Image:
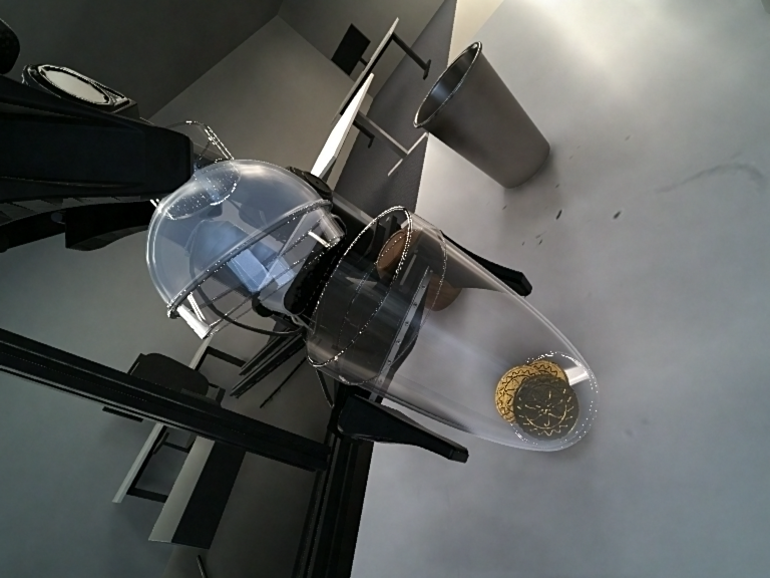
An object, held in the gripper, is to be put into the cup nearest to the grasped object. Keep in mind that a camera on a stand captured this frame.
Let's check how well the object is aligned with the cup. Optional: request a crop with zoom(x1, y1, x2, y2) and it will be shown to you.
zoom(0, 90, 470, 560)
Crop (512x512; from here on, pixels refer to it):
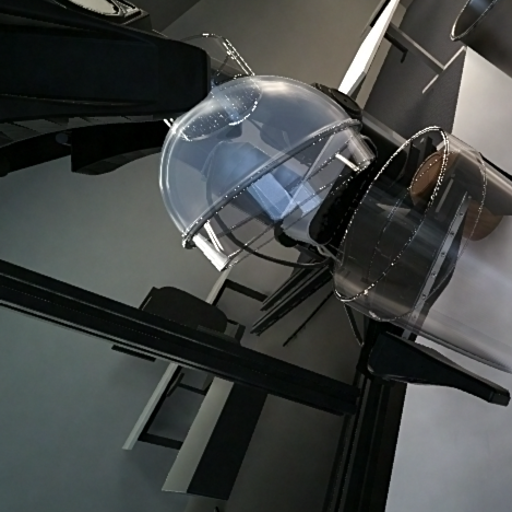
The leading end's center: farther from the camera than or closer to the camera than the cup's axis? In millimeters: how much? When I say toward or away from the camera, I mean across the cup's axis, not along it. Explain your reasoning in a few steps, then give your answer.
Leading end at (303, 212), cup at (383, 208)
Gap along the axis ≈ 27.2 mm
Pushed straight in, it lands at (356, 241)
Its miss has a component of 7.5 px farther from the camera
Scale that way ≈ 0.66 px/mm
Offset = 7.5 / 0.66 = 11.4 mm
Answer: 11.4 mm farther
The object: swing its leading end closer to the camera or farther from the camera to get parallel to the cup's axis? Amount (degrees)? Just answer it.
13 degrees farther
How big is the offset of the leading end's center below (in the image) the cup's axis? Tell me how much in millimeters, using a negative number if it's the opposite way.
18.5
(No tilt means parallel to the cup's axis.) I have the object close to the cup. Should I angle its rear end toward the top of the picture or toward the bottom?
Bottom
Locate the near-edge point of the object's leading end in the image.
(299, 207)
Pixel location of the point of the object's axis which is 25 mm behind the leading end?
(265, 165)
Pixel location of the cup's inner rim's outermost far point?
(361, 200)
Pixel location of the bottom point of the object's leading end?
(225, 270)
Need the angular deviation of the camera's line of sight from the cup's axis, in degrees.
72
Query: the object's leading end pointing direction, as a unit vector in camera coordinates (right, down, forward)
[0.60, 0.79, 0.14]
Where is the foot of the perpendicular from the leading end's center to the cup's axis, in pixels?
(329, 176)
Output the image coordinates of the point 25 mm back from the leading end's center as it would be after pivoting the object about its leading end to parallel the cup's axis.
(247, 182)
